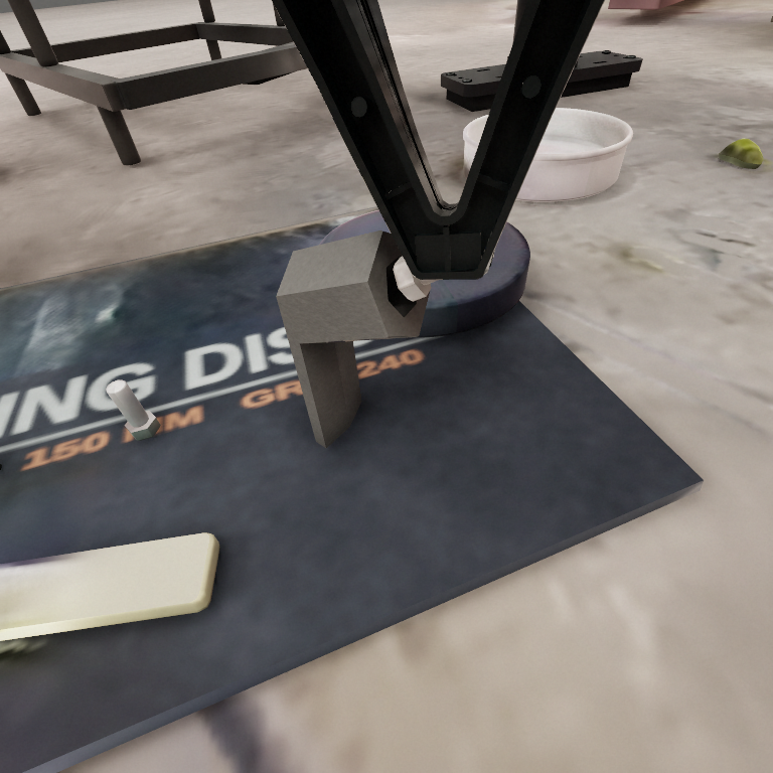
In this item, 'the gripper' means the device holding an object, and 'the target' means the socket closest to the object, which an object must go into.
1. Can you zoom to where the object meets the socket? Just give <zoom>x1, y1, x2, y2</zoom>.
<zoom>290, 200, 440, 350</zoom>
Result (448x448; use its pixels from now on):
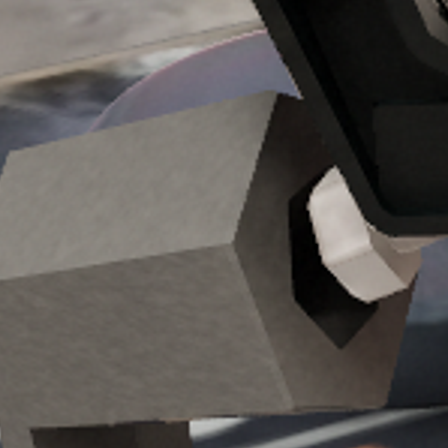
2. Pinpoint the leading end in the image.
[339, 239]
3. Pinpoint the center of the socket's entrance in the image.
[335, 258]
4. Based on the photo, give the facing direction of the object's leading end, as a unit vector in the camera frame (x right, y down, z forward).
[-0.84, 0.24, 0.49]
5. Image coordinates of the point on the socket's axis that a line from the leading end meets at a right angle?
[379, 251]
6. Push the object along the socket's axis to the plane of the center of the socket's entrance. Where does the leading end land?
[294, 246]
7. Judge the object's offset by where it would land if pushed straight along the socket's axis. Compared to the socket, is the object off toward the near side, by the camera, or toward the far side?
Toward the near side, 5 mm.
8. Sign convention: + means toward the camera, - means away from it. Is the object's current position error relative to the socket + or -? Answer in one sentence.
The error is +.
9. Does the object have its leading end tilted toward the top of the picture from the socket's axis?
No
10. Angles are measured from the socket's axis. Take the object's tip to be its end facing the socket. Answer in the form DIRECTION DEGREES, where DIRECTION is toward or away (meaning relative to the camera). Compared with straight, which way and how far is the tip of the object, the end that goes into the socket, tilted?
toward 8
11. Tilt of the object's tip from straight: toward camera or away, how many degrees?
Toward, 8°
